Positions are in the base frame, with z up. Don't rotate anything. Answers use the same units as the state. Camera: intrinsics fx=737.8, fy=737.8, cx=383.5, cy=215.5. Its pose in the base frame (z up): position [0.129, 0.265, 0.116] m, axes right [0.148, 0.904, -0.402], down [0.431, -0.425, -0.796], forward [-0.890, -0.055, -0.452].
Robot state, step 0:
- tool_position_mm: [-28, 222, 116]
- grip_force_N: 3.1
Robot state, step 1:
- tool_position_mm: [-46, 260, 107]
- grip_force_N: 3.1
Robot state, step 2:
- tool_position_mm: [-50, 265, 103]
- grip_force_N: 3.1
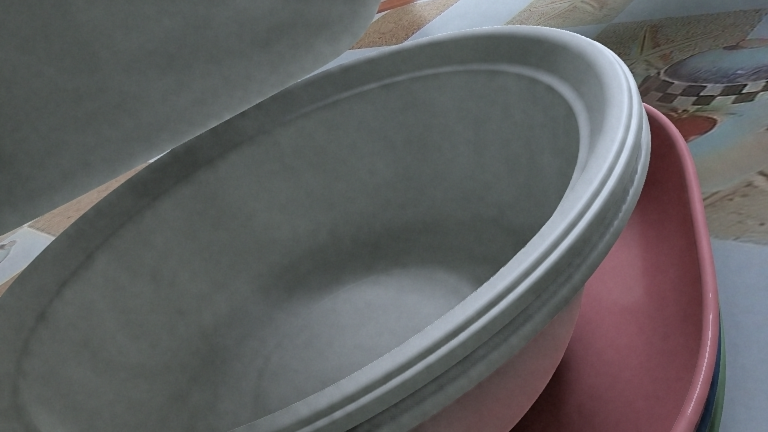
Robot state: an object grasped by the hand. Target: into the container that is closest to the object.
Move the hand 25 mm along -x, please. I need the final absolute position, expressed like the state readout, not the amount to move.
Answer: [-75, 265, 103]
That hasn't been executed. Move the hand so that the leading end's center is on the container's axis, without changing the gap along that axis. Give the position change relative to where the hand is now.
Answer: [-5, 11, 0]
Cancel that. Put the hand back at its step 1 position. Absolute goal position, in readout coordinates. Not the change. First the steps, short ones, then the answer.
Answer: Now at [-50, 265, 103]
Move by [4, -5, 4]
x: -50 + 4 = -46
y: 265 - 5 = 260
z: 103 + 4 = 107
Answer: [-46, 260, 107]
